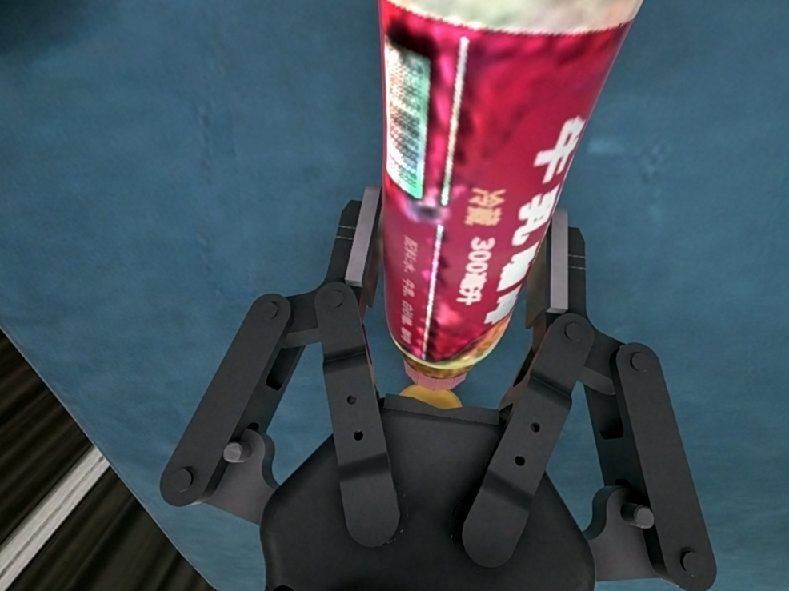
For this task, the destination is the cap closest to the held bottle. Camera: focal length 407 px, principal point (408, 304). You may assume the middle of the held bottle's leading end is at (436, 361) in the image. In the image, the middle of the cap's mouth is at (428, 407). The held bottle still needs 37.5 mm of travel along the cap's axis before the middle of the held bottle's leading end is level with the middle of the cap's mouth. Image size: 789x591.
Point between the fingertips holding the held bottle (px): (461, 218)
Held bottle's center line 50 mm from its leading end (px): (448, 295)
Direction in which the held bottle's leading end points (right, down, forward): [-0.05, 0.64, 0.77]
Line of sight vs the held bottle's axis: 32°
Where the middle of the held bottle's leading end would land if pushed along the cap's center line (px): (428, 412)
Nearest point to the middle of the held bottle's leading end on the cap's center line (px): (436, 357)
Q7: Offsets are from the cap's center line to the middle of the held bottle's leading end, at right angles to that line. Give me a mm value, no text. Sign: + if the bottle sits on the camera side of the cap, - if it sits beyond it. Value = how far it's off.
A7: 3
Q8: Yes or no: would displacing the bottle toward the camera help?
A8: No
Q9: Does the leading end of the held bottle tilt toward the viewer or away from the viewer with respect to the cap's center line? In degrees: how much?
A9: Away, 15°
